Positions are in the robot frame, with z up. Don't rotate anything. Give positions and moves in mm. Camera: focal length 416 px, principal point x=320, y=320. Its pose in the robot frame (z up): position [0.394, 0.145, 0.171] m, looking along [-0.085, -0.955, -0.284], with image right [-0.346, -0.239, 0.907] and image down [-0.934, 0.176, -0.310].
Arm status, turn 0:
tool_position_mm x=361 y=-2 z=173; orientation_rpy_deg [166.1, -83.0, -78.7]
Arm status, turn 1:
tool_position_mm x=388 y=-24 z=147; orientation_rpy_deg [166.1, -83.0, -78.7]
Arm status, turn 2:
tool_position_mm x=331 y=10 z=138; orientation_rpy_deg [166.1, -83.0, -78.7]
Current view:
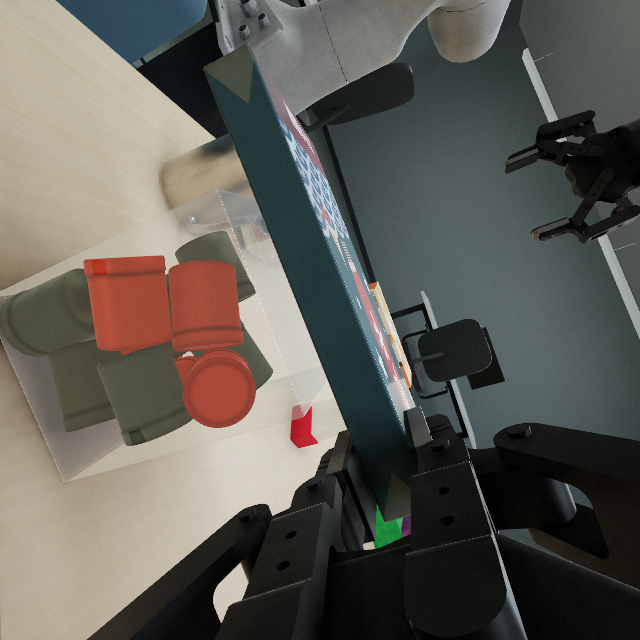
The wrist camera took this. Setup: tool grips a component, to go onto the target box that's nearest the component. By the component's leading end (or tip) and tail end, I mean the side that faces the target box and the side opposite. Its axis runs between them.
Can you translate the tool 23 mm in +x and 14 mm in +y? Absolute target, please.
x=354 y=24 z=138
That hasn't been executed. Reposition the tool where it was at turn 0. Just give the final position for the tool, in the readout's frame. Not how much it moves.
x=361 y=-2 z=173
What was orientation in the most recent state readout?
[166.1, -83.0, -78.7]
